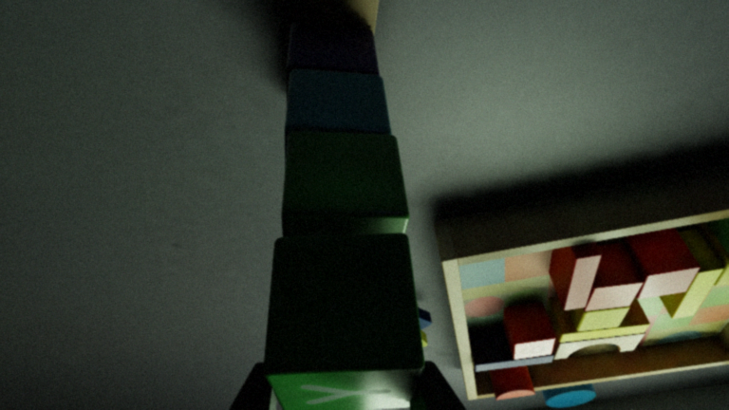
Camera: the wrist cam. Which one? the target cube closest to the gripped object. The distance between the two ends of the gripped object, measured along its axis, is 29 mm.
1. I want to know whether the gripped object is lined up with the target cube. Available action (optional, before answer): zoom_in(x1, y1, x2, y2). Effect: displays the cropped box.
zoom_in(190, 140, 460, 410)
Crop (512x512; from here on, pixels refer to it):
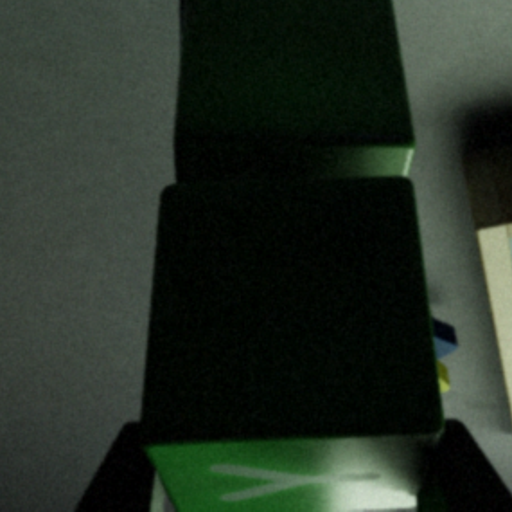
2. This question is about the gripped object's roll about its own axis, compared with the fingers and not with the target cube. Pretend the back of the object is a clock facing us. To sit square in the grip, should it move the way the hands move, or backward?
It should move the way the hands move, 5°.
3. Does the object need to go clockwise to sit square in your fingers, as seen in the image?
Yes
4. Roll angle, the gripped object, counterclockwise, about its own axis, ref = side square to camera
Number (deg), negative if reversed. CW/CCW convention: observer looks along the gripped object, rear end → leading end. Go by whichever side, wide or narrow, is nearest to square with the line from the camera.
1
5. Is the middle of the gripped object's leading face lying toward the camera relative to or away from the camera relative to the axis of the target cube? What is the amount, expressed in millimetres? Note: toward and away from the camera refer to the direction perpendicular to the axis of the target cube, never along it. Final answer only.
Away, 0.3 mm
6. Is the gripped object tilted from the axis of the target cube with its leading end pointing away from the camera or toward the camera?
Toward
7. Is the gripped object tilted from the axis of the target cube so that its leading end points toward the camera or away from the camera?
Toward
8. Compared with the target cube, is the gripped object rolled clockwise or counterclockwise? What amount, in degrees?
Counterclockwise, 5 degrees
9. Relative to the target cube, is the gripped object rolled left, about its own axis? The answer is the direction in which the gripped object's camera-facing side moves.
Yes
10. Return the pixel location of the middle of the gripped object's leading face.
(290, 240)
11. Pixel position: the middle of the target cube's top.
(290, 214)
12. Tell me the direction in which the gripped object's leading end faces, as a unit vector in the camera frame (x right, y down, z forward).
[-0.05, -0.79, 0.61]
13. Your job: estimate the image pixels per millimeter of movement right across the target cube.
7.7
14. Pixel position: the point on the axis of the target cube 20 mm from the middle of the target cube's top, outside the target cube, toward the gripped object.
(295, 356)
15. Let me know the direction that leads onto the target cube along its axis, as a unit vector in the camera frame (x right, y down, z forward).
[-0.06, -0.74, 0.67]
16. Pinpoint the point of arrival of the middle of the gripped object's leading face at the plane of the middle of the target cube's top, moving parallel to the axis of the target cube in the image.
(290, 215)
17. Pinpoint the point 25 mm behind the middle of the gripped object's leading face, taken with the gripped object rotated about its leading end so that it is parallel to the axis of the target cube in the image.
(297, 433)
